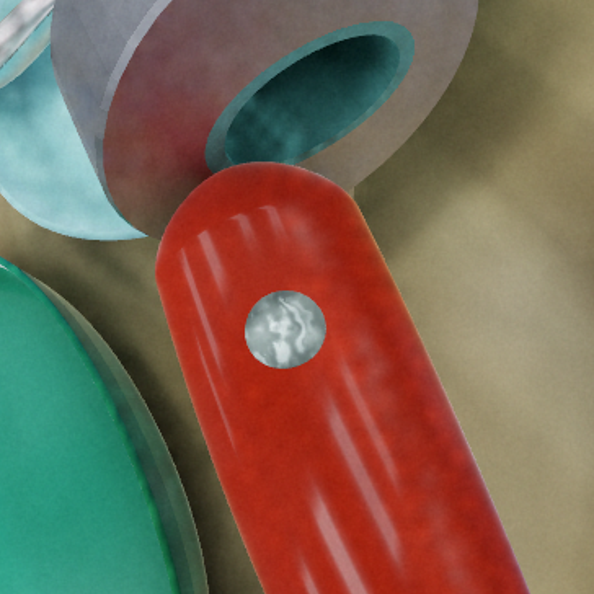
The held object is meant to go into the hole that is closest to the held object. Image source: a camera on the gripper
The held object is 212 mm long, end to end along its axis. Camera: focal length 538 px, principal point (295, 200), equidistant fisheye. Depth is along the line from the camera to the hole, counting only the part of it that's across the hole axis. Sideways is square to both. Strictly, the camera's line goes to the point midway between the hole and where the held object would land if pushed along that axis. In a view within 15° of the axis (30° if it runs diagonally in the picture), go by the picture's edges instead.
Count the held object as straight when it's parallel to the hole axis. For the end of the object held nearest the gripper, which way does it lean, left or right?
left

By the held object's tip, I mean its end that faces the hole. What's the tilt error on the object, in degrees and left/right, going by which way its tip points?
10.8° right

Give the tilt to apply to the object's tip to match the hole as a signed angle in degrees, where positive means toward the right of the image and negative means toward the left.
-10.8°

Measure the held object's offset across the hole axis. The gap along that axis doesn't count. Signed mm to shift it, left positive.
-9.9 mm

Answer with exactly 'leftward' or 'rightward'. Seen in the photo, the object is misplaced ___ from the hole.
leftward

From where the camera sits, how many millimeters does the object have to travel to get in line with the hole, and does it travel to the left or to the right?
9.9 mm, to the right
